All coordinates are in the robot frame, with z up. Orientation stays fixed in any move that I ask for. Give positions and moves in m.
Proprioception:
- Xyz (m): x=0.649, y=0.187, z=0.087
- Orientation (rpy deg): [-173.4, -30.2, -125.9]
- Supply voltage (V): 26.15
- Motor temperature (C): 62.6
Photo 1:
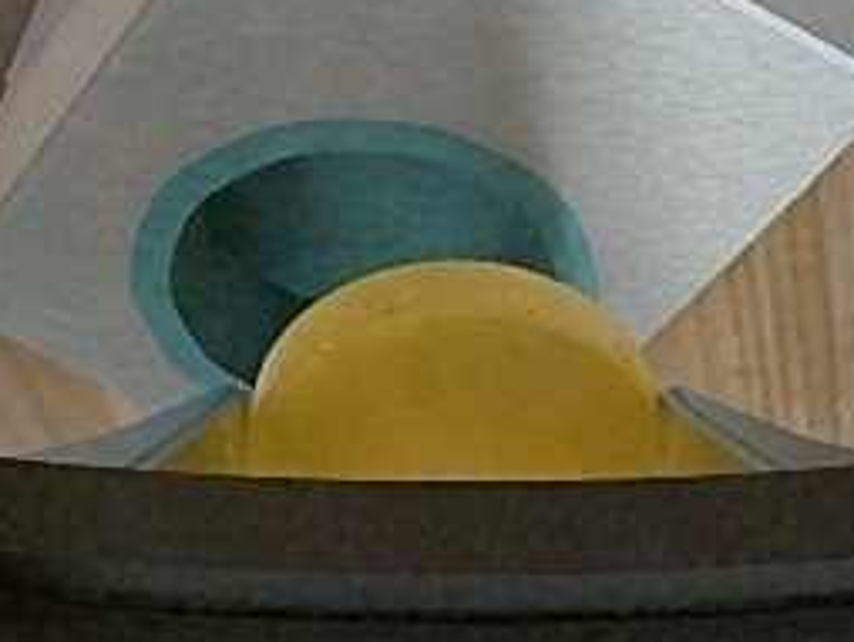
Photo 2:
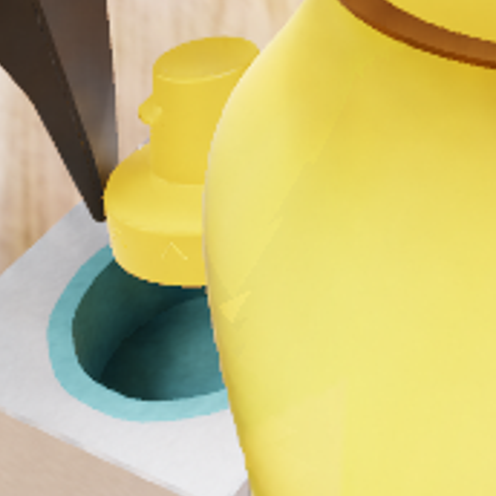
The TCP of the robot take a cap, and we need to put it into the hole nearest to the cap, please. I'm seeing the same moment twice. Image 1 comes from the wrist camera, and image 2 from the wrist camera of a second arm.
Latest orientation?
[-173.4, -30.2, -125.9]
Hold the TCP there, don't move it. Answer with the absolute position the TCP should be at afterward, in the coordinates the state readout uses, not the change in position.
x=0.649, y=0.187, z=0.087
